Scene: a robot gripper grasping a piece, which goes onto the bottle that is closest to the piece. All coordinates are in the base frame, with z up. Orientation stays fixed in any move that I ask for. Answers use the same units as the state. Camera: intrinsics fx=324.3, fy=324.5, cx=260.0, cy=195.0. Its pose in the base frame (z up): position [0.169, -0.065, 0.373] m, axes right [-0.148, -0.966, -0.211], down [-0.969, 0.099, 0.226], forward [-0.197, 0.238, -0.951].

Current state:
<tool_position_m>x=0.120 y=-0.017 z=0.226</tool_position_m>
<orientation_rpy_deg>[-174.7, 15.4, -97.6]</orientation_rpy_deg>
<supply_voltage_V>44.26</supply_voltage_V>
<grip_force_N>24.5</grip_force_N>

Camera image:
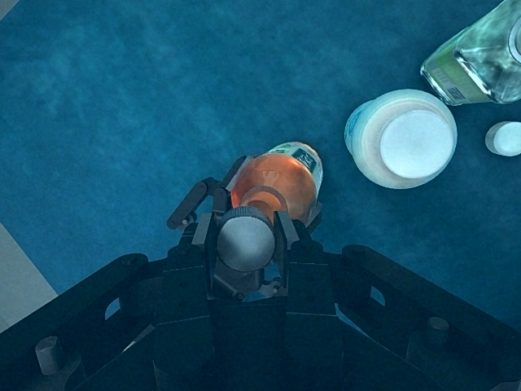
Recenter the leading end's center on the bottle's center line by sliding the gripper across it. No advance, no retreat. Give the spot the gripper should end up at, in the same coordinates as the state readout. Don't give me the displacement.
x=0.120 y=-0.017 z=0.226
